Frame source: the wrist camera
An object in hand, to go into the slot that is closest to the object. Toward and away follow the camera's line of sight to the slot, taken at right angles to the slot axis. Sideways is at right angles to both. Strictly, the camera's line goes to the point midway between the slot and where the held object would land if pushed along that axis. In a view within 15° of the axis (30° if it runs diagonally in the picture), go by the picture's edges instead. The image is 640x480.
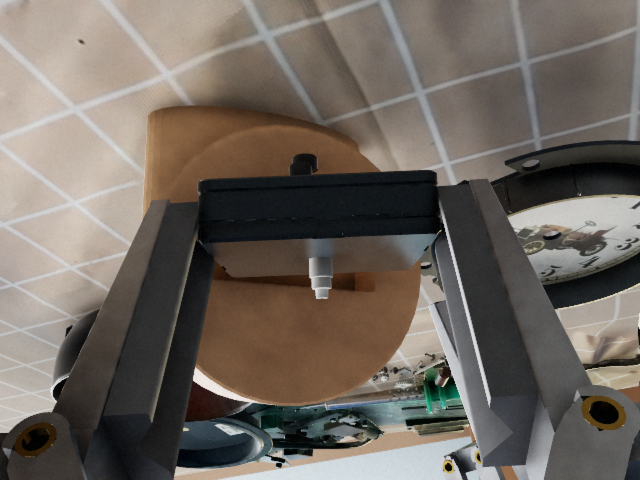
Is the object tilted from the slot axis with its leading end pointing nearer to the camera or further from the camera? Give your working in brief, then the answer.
Leading end at (319, 250)
50 mm back along its center line: (318, 211)
If it were straight, that would be at (388, 211)
The difference has a component of 54.9 px nearer to the camera
At about 3.76 px/mm, that's 54.9 / 3.76 = 14.6 mm
Its back end leans asin(14.6 / 50) = 17° that way, so its leading end points further from the camera
=> further

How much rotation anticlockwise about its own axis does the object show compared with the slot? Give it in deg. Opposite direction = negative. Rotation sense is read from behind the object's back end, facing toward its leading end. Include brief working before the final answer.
Across its leading end, its midline runs from (231, 254) to (408, 246)
Matched to the slot, that would run from (231, 247) to (408, 253)
So it's rolled about 4° anticlockwise
=> +4

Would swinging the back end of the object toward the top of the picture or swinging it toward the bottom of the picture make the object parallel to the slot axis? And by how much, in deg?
down, 10 deg

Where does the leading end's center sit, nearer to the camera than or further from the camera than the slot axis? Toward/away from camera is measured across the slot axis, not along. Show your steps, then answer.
Leading end at (319, 250), slot at (294, 259)
Gap along the axis ≈ 17.6 mm
Pushed straight in, it lands at (302, 260)
Its miss has a component of 6.5 px further from the camera
Scale that way ≈ 2.81 px/mm
Offset = 6.5 / 2.81 = 2.3 mm
=> further

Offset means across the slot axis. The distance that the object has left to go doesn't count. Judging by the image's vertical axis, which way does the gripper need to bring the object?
Up

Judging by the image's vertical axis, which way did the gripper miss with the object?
Down

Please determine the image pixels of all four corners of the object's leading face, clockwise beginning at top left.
(230, 230), (406, 223), (410, 270), (231, 278)

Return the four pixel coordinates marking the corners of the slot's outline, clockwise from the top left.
(208, 224), (375, 242), (375, 292), (204, 279)

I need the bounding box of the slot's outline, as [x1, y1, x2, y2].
[204, 224, 375, 292]

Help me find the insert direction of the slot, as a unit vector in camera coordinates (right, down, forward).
[-0.33, 0.20, 0.92]

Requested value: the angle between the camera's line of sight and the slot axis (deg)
20 deg

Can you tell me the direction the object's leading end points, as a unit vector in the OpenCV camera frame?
[0.00, 0.20, 0.98]
